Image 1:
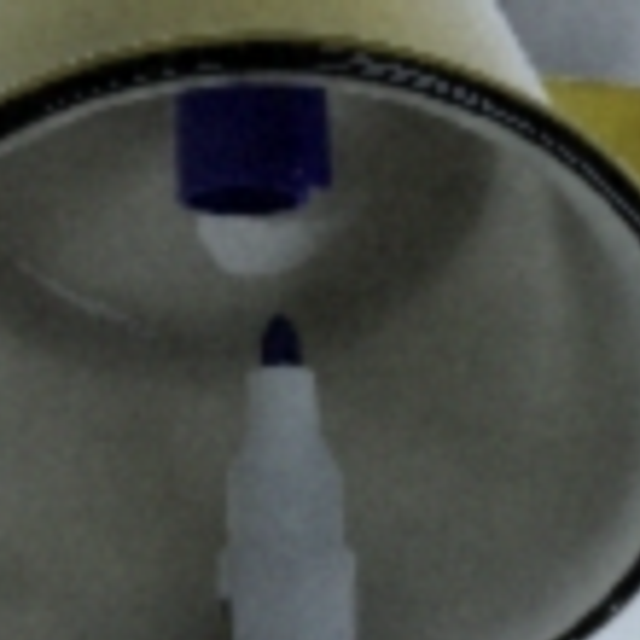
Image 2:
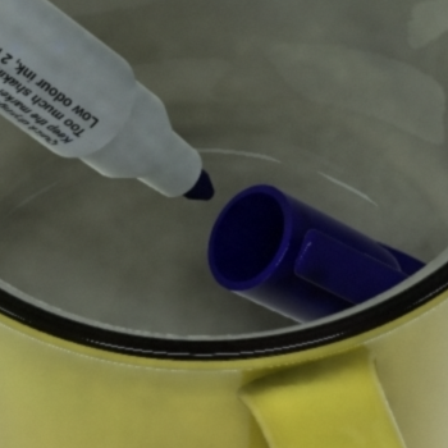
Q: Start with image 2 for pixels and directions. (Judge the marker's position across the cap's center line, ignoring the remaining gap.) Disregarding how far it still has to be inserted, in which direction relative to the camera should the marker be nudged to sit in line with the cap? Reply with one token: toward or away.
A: away

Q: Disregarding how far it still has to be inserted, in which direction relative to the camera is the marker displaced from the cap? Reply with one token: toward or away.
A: toward

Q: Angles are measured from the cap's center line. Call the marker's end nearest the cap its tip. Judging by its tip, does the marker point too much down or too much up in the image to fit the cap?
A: down

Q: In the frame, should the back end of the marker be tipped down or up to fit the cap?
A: down

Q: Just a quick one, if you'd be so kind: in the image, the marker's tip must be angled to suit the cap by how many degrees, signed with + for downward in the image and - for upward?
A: -7°

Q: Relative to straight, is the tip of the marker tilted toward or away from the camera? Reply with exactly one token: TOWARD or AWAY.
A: AWAY

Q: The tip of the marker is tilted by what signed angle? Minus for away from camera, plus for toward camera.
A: -5°

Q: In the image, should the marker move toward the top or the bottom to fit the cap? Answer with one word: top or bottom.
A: bottom
